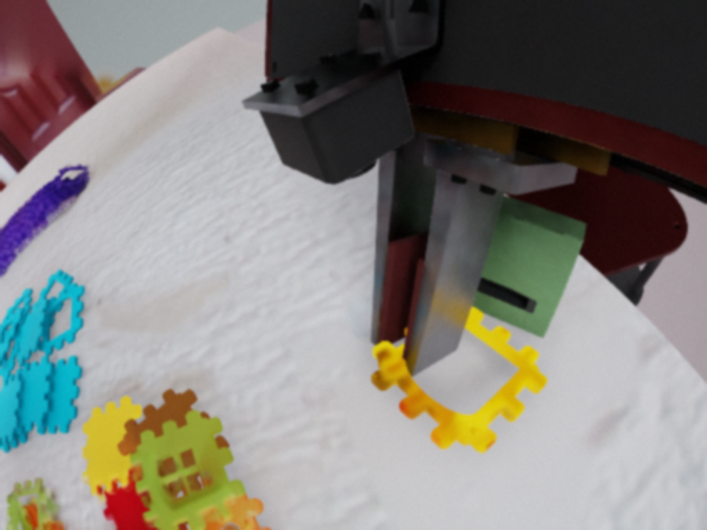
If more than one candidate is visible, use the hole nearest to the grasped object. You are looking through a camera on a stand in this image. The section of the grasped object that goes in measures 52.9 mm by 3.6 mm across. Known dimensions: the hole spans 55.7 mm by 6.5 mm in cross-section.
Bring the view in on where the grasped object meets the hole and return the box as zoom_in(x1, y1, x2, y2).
zoom_in(327, 140, 707, 520)
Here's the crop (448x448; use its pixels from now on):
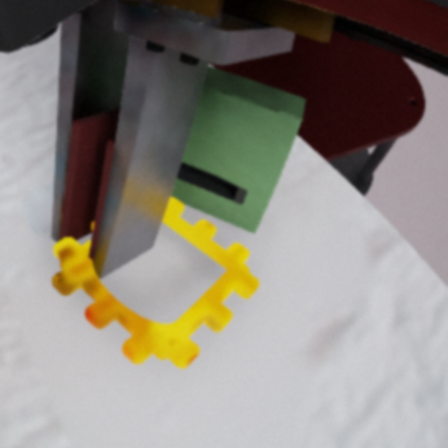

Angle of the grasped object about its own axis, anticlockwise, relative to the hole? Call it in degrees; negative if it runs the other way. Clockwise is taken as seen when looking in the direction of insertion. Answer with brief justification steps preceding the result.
Across its leading end, its midline runs from x=171, y=198 to x=250, y=253
Matched to the hole, that would run from x=171, y=198 to x=250, y=253
So it's rolled about 0°
=> 0

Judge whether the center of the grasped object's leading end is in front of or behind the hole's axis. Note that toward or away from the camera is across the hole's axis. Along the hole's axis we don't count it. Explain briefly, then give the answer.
Leading end at x=209, y=225, hole at x=160, y=162
Gap along the axis ≈ 6.5 mm
Pushed straight in, it lands at x=215, y=213
Its miss has a component of 14.4 px away from the viewer
Scale that way ≈ 2.29 px/mm
Offset = 14.4 / 2.29 = 6.3 mm
=> Behind

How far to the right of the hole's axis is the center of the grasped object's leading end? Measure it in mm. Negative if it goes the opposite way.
25.5

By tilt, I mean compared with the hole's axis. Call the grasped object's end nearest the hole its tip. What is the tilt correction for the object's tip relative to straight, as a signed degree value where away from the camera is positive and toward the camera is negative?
+6°

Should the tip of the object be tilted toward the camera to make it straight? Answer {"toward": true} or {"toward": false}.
{"toward": false}

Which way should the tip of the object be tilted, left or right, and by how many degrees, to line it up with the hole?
Left, 15 degrees

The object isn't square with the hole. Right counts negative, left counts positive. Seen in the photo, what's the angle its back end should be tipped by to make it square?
-15°

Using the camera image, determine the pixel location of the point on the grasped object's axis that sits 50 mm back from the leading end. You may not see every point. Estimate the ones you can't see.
x=102, y=314

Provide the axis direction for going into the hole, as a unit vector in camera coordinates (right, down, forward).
[0.60, -0.46, 0.66]

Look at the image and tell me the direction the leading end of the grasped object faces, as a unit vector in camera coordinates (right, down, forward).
[0.79, -0.38, 0.47]

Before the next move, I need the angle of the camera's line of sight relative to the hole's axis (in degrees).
38°

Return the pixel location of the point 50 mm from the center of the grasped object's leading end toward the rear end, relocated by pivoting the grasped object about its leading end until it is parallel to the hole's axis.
x=145, y=339
